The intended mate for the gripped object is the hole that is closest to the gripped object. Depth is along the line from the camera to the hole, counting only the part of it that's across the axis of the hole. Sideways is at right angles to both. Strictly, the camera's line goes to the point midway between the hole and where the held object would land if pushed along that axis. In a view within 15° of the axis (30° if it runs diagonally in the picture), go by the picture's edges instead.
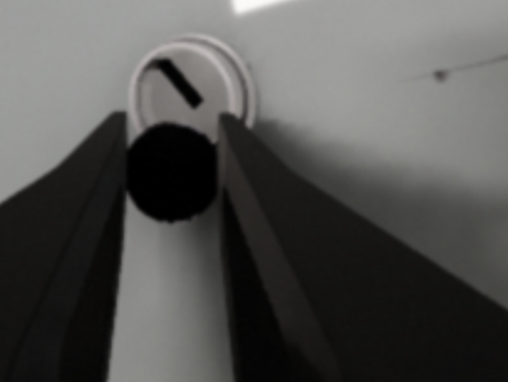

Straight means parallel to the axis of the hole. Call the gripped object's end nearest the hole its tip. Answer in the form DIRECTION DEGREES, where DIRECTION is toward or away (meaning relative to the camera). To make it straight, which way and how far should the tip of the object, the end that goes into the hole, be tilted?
toward 25
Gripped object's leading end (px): (172, 169)
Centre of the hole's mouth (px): (179, 101)
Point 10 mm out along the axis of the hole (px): (159, 105)
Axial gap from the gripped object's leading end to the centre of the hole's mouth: 4.6 mm
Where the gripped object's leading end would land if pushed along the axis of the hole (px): (181, 165)
